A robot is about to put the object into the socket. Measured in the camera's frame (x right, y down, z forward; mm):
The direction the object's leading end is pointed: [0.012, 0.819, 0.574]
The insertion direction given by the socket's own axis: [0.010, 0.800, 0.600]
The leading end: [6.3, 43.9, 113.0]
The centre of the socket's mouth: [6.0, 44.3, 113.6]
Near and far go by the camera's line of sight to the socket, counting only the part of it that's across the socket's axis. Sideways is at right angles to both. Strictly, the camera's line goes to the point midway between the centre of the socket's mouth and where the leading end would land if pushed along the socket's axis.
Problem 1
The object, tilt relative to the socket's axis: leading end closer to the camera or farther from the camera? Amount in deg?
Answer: 2° closer

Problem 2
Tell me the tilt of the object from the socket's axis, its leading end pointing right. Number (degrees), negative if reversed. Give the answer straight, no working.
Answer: 0

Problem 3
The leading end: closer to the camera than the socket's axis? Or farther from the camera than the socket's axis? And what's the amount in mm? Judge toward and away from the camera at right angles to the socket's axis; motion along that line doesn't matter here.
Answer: 0.2 mm closer
